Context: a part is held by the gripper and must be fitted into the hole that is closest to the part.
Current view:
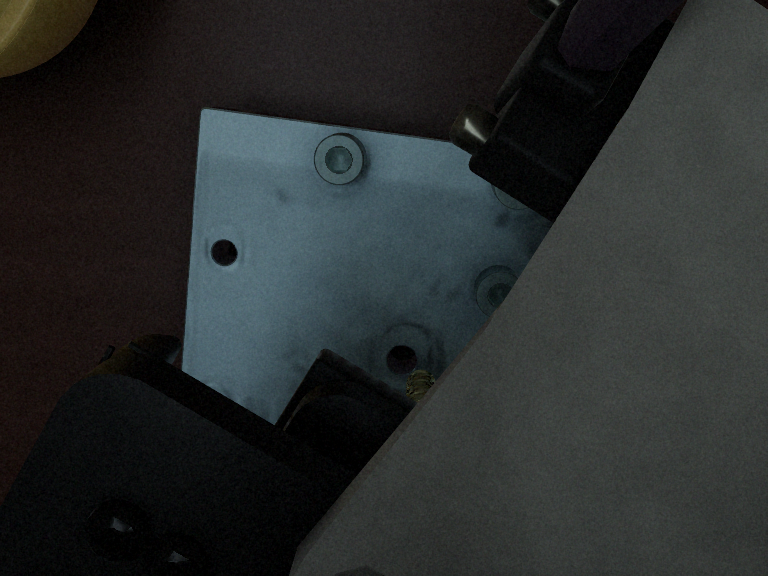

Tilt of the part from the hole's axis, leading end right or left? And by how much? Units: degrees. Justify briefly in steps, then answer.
Leading end at (422, 381)
10 mm back along its center line: (421, 394)
If it were straight, that would be at (422, 394)
The difference has a component of 0.3 px left
At about 3.95 px/mm, that's 0.3 / 3.95 = 0.1 mm
Its back end leans asin(0.1 / 10) = 1° that way, so its leading end points right
Final answer: right, 1 degree

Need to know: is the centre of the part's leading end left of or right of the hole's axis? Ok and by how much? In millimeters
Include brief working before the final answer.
Leading end at (422, 381), hole at (401, 360)
Gap along the axis ≈ 4.0 mm
Pushed straight in, it lands at (422, 376)
Its miss has a component of 21.0 px right
Scale that way ≈ 3.7 px/mm
Offset = 21.0 / 3.7 = 5.7 mm
Final answer: right, 5.7 mm

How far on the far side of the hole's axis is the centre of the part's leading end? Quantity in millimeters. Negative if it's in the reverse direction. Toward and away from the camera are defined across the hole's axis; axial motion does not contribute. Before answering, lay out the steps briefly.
Leading end at (422, 381), hole at (401, 360)
Gap along the axis ≈ 4.0 mm
Pushed straight in, it lands at (422, 376)
Its miss has a component of 14.5 px away from the camera
Scale that way ≈ 3.51 px/mm
Offset = 14.5 / 3.51 = 4.1 mm
Final answer: 4.1

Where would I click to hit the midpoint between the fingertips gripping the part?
(408, 455)
